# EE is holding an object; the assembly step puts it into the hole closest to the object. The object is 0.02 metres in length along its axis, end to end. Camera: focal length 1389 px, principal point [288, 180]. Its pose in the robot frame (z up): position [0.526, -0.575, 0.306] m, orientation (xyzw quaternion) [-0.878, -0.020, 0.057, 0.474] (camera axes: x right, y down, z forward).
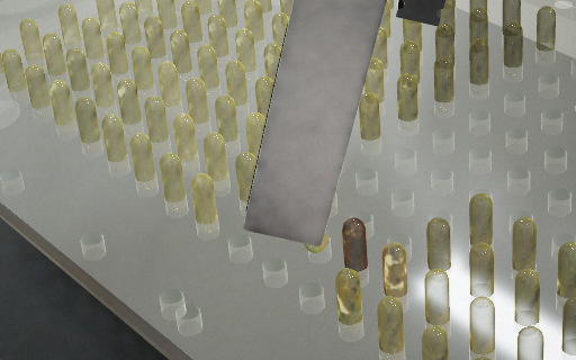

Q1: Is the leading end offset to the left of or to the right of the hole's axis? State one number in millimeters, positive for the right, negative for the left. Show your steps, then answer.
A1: Leading end at [316, 251], hole at [311, 290]
Gap along the axis ≈ 12.9 mm
Pushed straight in, it lands at [320, 291]
Its miss has a component of 8.6 px to the right
Scale that way ≈ 3.88 px/mm
Offset = 8.6 / 3.88 = 2.2 mm
Answer: +2.2
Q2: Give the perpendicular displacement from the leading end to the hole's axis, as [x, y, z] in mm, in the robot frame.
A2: [-2.3, 0.6, 0.0]
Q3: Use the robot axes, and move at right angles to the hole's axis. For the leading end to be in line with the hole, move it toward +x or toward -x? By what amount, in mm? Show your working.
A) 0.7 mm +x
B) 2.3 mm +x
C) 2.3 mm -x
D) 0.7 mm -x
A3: Move to the right ≈ -2.2 mm, along [0.99, 0.13, 0.00]
Move away from the viewer ≈ 0.9 mm, along [-0.13, 0.99, 0.00]
x: -2.2 × 0.99 + 0.9 × -0.13 = -2.3 mm
Answer: C
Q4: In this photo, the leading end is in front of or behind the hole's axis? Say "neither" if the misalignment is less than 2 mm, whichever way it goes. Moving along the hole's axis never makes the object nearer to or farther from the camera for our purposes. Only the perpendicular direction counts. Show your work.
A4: Leading end at [316, 251], hole at [311, 290]
Gap along the axis ≈ 12.9 mm
Pushed straight in, it lands at [320, 291]
Its miss has a component of 2.2 px toward the viewer
Scale that way ≈ 2.38 px/mm
Offset = 2.2 / 2.38 = 0.9 mm
Answer: neither
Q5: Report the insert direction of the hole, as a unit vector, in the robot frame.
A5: [0.00, 0.00, -1.00]
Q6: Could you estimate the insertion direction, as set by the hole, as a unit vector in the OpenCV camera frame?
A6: [0.08, 0.84, 0.54]
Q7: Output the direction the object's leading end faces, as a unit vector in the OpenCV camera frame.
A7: [0.11, 0.83, 0.54]
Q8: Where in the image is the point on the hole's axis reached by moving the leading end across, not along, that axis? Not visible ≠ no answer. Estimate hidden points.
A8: [307, 249]
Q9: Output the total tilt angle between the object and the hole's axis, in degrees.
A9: 2 degrees
